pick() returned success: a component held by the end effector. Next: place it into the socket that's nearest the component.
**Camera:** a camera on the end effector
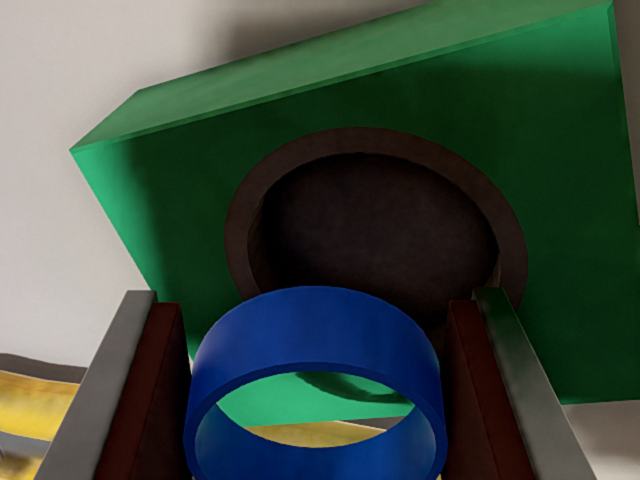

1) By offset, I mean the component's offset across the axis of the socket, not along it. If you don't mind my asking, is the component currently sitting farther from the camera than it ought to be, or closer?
farther
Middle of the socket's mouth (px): (369, 266)
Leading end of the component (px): (316, 378)
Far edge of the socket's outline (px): (343, 353)
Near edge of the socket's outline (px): (401, 157)
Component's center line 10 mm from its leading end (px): (315, 439)
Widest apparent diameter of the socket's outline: 256 px
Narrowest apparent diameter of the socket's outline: 202 px
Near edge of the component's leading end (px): (340, 285)
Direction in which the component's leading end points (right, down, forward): [0.01, -0.58, 0.81]
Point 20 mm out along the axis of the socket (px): (342, 370)
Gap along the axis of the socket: 11.5 mm
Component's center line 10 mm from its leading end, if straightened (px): (298, 437)
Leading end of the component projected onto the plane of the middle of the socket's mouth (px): (333, 322)
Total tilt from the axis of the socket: 12°
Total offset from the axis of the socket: 12.2 mm
